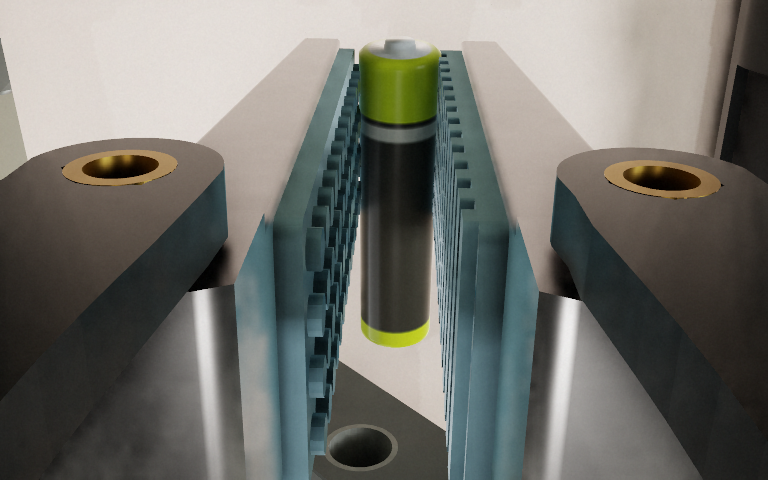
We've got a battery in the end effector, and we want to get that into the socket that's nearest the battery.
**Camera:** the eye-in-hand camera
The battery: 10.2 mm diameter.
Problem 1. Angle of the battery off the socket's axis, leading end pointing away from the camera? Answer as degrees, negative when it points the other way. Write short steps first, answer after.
If it were straight, the battery would be seen about 60° from end-on
It's seen about 53° from end-on
Its back end leans 60 - 53 = 7° closer to the camera, so its leading end points farther from the camera
Answer: 7
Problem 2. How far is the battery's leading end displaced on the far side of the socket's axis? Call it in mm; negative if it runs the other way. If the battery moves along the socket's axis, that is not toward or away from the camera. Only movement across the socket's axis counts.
-9.4
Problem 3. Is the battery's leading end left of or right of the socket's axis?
right
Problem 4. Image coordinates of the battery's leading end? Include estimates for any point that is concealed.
(394, 329)
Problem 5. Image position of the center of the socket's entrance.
(360, 446)
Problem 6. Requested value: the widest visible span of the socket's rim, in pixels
63
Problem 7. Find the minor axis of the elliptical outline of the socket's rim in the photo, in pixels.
40
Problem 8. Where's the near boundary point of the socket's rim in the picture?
(359, 467)
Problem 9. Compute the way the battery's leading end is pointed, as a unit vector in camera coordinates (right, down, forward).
[-0.01, 0.86, 0.51]
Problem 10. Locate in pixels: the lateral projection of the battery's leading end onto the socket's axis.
(358, 299)
